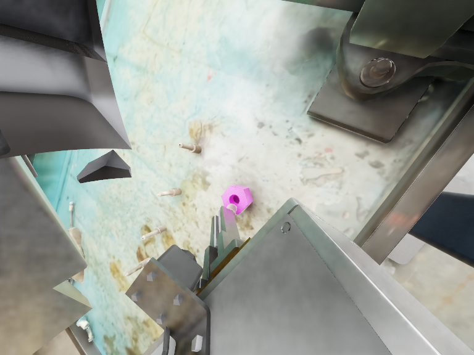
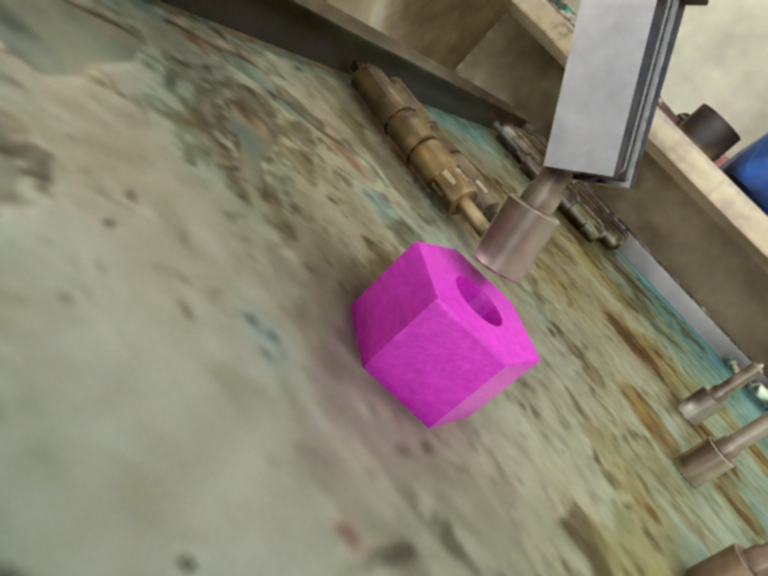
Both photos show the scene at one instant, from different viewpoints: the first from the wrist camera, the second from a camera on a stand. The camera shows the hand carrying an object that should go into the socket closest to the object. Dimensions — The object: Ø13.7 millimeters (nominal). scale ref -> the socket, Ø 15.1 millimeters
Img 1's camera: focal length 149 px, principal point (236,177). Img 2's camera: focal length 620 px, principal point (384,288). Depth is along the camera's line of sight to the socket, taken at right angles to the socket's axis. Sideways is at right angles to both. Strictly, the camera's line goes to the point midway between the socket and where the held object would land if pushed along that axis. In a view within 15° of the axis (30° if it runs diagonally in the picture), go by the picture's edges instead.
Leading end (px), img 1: (231,208)
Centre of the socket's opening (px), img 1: (234,200)
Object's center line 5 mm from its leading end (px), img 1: (231,209)
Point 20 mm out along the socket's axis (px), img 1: (228,202)
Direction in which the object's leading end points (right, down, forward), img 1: [0.14, -0.19, 0.97]
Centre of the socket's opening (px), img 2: (479,300)
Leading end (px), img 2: (496,268)
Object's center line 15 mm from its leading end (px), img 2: (529,215)
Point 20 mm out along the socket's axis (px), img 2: (544,243)
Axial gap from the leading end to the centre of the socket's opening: 0.57 cm
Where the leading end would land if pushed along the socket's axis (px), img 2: (479,283)
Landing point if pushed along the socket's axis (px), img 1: (233,207)
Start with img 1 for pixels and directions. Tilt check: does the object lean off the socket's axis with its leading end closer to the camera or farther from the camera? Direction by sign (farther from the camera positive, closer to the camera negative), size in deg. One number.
+6
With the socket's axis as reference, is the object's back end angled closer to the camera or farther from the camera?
Closer
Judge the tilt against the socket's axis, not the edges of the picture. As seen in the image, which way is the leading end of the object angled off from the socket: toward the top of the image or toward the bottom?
top
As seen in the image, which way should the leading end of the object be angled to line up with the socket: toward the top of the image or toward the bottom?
bottom
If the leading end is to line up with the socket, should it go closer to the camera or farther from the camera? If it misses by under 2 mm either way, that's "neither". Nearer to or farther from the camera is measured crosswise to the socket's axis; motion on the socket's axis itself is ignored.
Closer
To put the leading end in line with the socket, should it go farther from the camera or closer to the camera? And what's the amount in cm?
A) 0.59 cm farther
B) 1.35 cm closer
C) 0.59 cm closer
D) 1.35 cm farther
C
